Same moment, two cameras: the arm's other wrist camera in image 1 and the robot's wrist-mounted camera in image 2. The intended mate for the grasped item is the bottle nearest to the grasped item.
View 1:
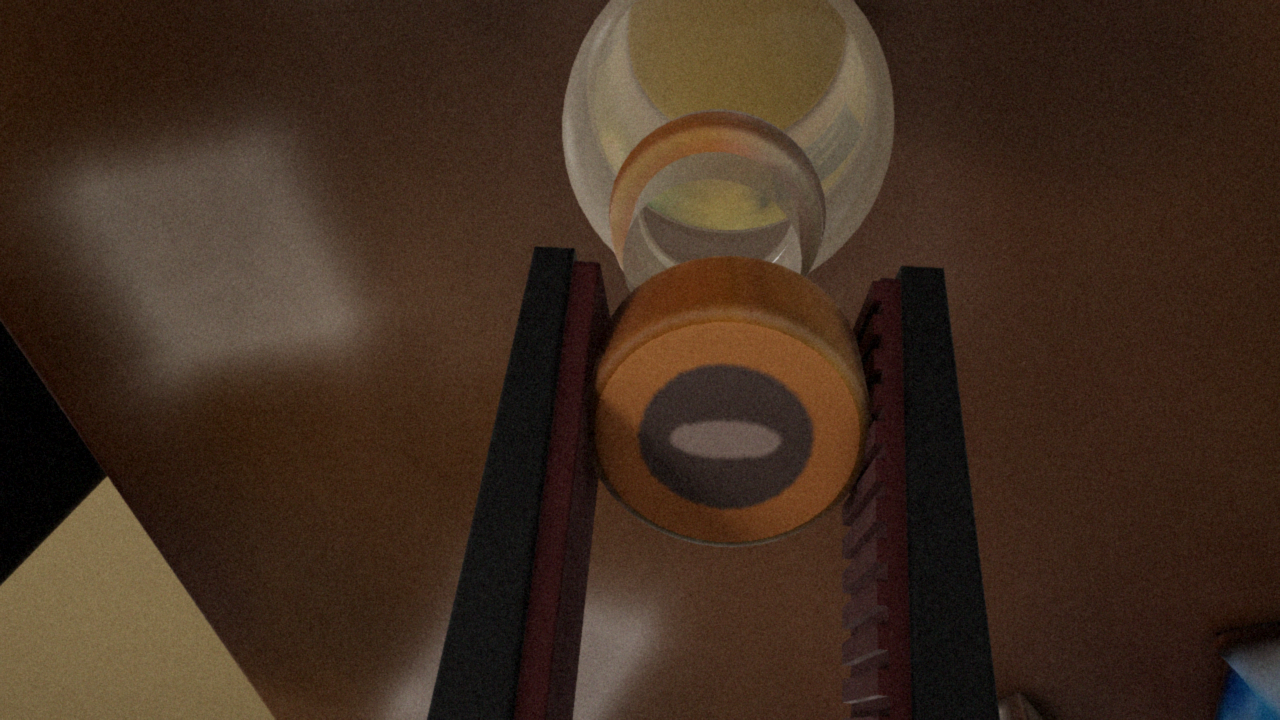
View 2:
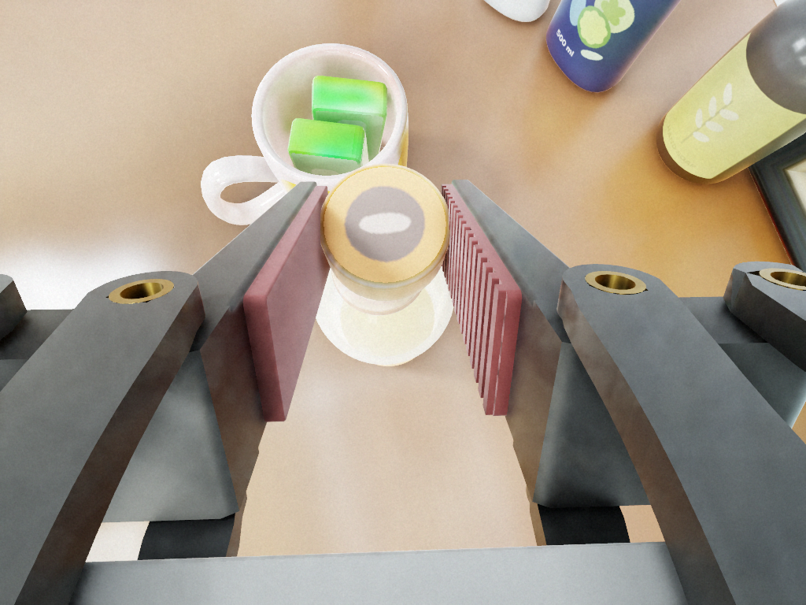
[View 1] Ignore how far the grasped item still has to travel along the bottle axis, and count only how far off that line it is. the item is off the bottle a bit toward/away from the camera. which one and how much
away, 3.0 mm
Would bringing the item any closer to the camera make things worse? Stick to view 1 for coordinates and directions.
No
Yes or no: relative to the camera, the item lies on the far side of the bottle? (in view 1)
Yes
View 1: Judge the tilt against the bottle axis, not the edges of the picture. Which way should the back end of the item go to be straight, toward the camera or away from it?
Away from the camera, by 2°.
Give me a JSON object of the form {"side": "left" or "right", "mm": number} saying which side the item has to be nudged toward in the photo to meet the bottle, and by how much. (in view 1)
{"side": "left", "mm": 3.3}
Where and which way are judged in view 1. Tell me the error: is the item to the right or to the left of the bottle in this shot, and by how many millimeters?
To the right, 3.3 millimeters
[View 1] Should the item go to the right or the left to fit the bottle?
It should go to the left.
